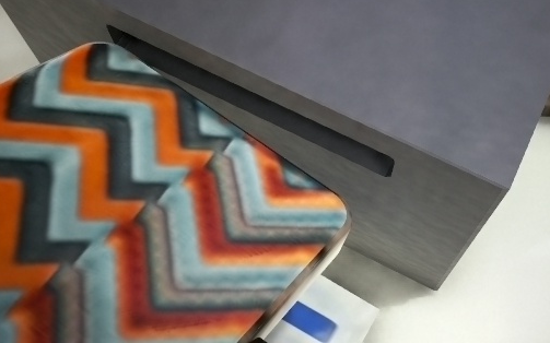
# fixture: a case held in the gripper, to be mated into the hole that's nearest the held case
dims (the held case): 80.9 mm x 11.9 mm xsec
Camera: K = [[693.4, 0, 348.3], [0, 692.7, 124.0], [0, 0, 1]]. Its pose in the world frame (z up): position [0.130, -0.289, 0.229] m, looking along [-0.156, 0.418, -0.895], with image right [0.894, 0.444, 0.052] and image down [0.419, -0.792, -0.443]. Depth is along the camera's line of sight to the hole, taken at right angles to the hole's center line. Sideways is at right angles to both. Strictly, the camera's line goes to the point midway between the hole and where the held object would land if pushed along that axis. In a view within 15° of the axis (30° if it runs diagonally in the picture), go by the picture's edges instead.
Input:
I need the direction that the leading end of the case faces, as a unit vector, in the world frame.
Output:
[0.14, 0.88, -0.45]
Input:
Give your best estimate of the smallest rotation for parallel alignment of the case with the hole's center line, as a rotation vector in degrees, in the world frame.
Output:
[27, 0, 8]
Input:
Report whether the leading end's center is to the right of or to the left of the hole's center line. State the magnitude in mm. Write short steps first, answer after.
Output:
Leading end at (223, 133), hole at (246, 100)
Gap along the axis ≈ 10.6 mm
Pushed straight in, it lands at (245, 100)
Its miss has a component of 1.1 px to the left
Scale that way ≈ 3.99 px/mm
Offset = 1.1 / 3.99 = 0.3 mm
Answer: 0.3 mm left
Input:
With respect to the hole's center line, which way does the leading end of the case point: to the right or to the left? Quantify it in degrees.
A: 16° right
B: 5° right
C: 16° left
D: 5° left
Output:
A
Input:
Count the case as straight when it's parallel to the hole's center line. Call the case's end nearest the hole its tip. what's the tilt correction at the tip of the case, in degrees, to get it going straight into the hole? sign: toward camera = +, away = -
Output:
+23°
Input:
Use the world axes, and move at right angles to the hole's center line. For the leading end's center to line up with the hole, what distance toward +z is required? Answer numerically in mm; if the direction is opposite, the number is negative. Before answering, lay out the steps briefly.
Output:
Move to the right ≈ 0.3 mm, along [0.95, 0.00, -0.32]
Move away from the viewer ≈ -0.1 mm, along [-0.32, 0.00, -0.95]
z: 0.3 × -0.32 + -0.1 × -0.95 = 0.0 mm
Answer: 0.0
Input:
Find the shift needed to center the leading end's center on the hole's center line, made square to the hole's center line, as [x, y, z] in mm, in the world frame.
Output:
[0.3, 0.0, 0.0]
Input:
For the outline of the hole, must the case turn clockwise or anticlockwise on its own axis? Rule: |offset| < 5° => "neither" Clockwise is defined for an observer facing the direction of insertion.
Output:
neither
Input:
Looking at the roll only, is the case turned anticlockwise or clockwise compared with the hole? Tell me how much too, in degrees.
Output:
2° clockwise
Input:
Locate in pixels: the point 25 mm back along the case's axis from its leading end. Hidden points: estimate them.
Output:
(152, 184)
